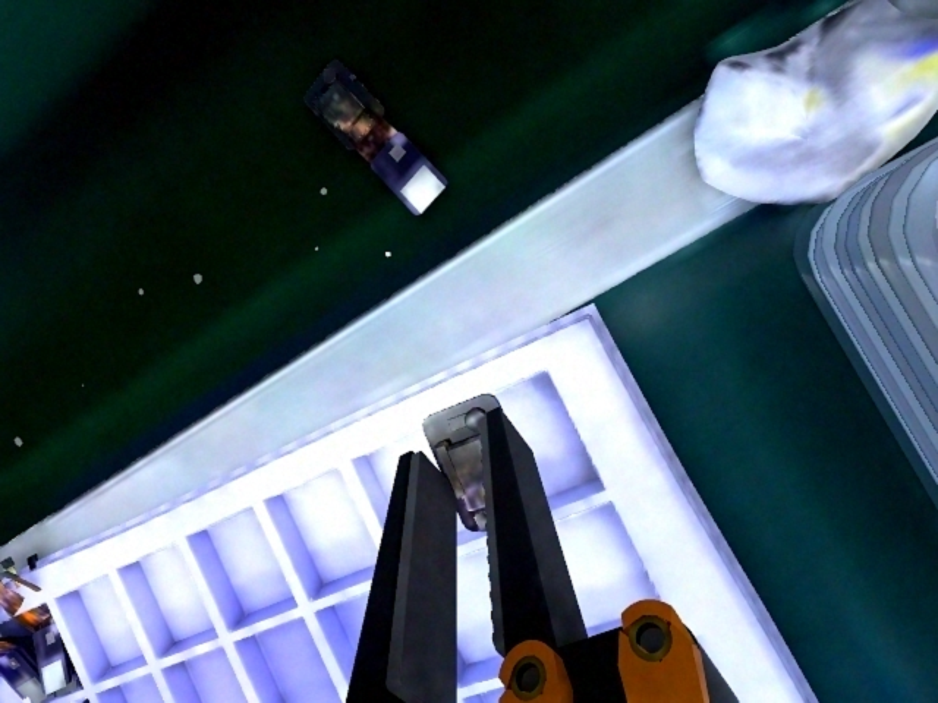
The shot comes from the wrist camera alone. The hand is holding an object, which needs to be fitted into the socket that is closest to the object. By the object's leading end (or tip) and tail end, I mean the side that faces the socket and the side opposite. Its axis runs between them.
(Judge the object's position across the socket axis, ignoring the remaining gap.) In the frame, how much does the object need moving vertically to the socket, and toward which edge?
11 mm, toward the bottom edge
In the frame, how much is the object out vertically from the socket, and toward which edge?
11 mm, toward the top edge
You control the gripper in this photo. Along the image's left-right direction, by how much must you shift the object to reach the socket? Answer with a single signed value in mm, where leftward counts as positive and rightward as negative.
-6 mm
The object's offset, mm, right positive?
-6 mm
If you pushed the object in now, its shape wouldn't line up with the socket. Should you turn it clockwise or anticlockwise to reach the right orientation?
Turn it anticlockwise.
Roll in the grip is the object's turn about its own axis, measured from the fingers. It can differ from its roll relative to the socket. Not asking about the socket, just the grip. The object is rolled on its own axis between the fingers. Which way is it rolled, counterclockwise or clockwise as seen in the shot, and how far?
Clockwise, 5.3°
